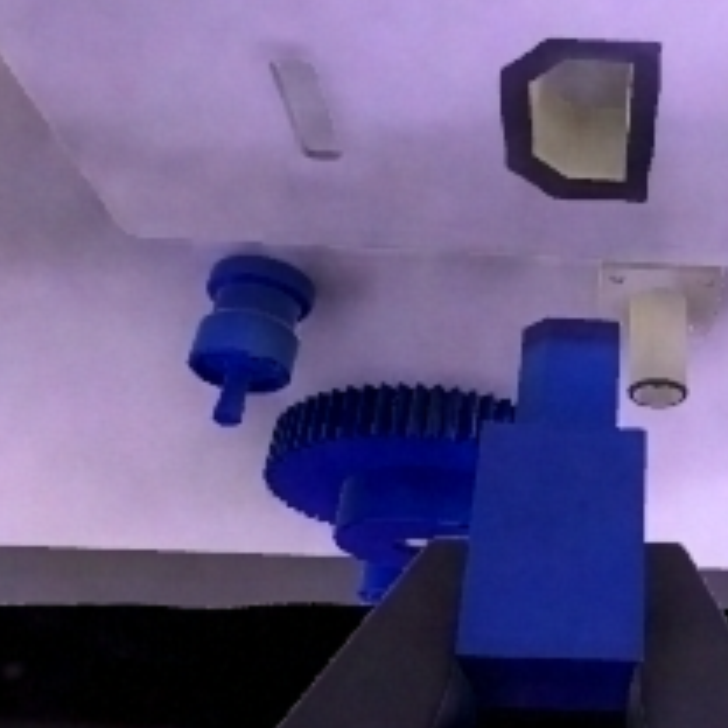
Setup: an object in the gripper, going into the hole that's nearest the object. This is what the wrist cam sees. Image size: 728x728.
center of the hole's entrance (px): (579, 127)
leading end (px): (570, 365)
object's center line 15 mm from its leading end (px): (559, 531)
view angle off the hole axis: 48 degrees
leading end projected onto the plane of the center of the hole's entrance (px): (585, 140)
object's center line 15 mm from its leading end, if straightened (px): (559, 531)

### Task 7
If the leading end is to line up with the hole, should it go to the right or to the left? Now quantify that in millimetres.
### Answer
left, 0.7 mm

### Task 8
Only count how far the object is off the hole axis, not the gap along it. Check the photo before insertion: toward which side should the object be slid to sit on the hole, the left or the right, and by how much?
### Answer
The left, 0.7 mm

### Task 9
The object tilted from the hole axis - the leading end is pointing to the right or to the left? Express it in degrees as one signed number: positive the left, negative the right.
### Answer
0

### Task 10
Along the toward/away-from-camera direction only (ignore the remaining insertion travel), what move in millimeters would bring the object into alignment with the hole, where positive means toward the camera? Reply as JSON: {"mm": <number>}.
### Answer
{"mm": 2.0}

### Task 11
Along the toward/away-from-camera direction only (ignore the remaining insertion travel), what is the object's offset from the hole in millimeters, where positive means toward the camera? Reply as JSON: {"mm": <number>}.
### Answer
{"mm": -2.0}

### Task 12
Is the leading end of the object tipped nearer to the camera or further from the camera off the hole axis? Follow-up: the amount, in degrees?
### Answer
0 degrees

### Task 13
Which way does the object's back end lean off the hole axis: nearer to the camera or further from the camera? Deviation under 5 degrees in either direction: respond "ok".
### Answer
ok
